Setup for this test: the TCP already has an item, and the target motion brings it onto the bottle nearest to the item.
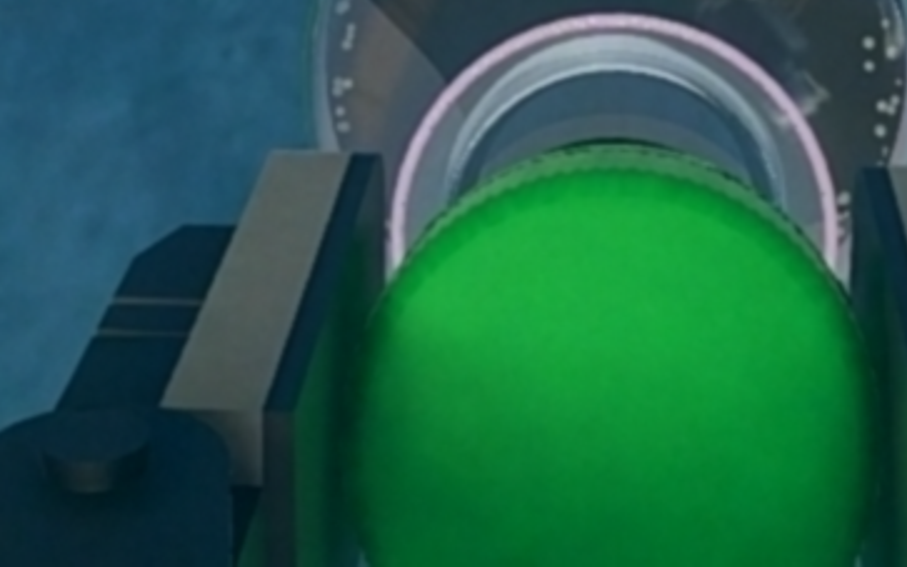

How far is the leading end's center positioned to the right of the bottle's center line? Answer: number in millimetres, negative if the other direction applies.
0
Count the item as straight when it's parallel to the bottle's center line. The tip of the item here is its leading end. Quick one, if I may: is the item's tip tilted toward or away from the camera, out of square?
Away
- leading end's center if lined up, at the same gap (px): [611, 369]
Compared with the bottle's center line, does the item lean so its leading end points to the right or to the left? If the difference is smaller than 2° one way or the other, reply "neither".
neither
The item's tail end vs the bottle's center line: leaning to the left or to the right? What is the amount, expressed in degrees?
left, 0.6°
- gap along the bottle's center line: 16 mm
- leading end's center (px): [614, 398]
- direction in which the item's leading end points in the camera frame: [0.01, 0.10, 1.00]
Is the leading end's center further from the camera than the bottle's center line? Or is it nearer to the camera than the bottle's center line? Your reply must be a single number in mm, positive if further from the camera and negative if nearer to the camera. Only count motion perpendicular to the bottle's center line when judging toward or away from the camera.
+2
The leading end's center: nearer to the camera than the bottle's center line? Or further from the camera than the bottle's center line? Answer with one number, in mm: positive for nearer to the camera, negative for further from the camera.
-2
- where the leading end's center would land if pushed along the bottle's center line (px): [615, 324]
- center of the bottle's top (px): [613, 297]
